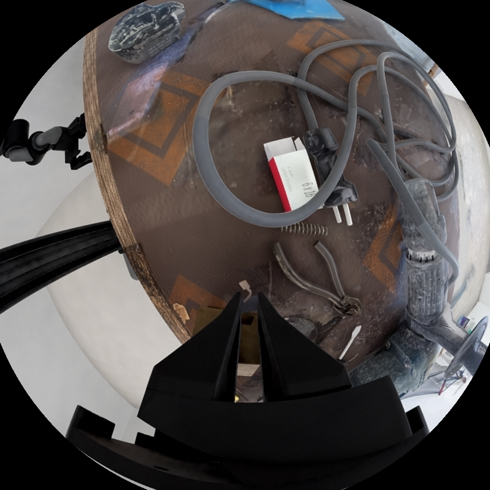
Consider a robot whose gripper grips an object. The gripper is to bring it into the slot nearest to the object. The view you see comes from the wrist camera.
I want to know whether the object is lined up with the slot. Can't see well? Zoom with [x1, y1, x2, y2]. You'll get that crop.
[210, 250, 310, 350]
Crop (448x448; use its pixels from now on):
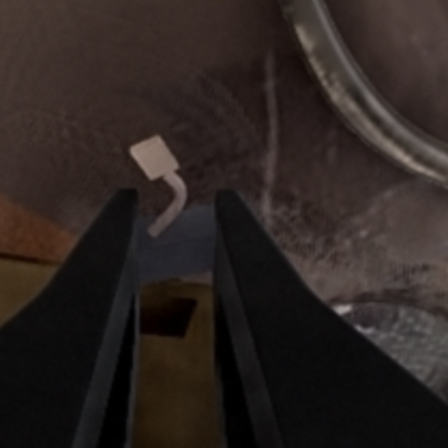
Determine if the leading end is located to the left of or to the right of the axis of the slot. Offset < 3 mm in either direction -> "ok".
ok
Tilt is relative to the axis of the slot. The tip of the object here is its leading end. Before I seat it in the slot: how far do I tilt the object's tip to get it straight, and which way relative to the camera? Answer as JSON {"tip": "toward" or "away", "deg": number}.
{"tip": "toward", "deg": 5}
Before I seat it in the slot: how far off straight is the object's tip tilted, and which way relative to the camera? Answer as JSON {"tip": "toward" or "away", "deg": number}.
{"tip": "away", "deg": 5}
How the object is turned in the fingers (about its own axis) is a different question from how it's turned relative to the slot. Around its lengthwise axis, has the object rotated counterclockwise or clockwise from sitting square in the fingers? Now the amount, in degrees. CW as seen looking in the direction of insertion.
12° counterclockwise
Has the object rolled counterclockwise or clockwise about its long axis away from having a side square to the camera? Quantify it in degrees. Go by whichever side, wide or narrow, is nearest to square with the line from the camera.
10° counterclockwise
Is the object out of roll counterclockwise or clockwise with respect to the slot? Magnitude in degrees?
14° counterclockwise
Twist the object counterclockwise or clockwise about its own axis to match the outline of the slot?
clockwise
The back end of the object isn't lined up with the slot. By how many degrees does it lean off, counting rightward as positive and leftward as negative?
-9°
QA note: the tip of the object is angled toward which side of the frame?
Right
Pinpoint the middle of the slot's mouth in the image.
(150, 314)
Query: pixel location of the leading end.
(176, 264)
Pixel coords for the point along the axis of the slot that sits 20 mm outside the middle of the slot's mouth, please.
(168, 244)
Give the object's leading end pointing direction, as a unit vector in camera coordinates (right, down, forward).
[0.04, 0.78, 0.63]
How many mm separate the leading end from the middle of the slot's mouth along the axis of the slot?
15.2 mm
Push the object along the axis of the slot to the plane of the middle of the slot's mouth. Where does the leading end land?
(161, 315)
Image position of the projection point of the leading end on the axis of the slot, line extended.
(163, 262)
